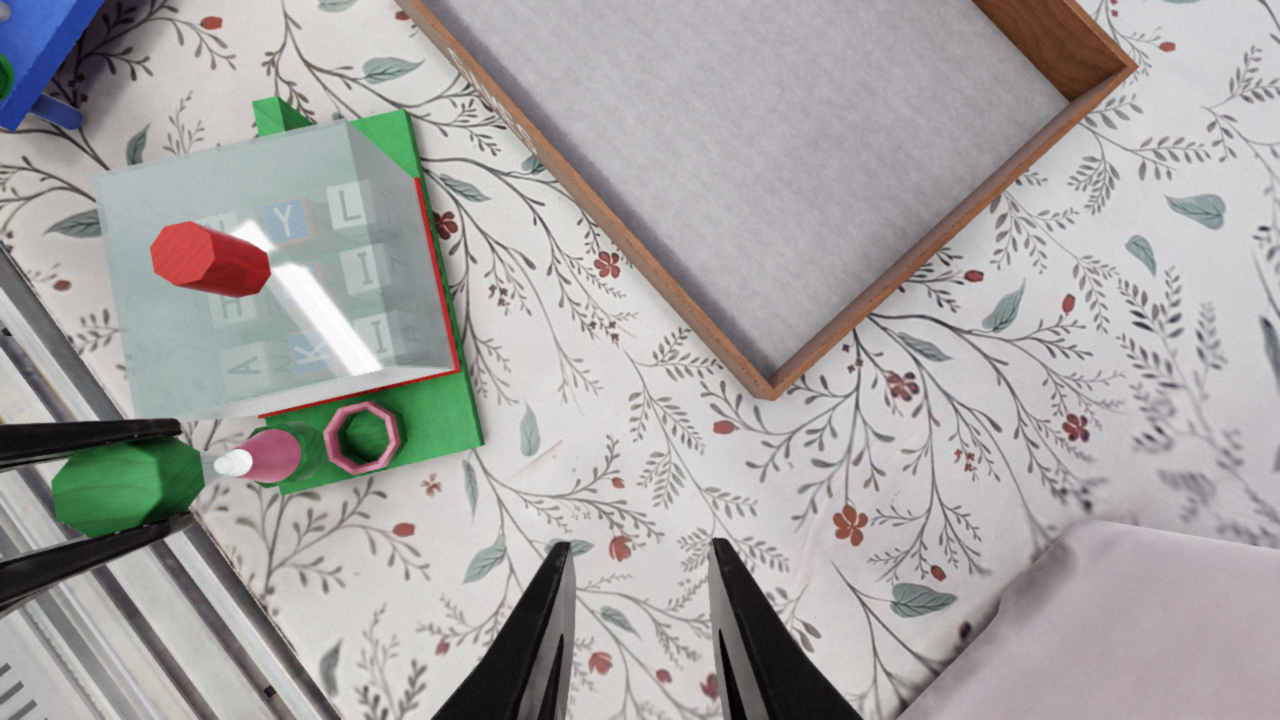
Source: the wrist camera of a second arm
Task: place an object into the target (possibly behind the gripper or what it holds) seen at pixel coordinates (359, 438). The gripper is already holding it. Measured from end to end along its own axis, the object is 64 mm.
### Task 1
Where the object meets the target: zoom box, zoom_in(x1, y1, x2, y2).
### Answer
zoom_in(0, 40, 610, 650)
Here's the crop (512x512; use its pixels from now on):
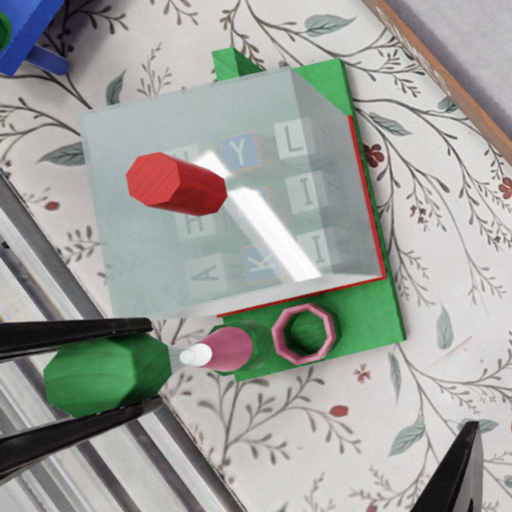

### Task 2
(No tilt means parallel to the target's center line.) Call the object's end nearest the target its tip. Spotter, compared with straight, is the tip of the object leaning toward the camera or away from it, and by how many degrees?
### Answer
Away from the camera, 8.3°

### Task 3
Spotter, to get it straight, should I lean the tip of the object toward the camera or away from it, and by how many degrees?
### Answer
Toward the camera, 8.3°

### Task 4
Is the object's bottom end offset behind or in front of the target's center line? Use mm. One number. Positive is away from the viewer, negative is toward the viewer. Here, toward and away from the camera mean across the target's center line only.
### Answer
+2.3

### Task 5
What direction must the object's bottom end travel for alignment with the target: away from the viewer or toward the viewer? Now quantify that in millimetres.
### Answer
2.3 mm toward

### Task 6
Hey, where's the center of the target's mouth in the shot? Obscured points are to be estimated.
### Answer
(301, 334)

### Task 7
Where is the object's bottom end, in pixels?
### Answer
(248, 345)

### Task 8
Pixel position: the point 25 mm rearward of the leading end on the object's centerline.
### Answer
(203, 353)

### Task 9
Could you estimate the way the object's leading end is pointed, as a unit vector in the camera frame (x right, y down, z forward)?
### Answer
[-0.14, 0.08, 0.99]

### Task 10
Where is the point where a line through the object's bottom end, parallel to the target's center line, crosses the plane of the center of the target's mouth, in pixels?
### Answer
(297, 334)

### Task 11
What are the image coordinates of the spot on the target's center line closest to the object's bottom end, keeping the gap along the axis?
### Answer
(253, 344)
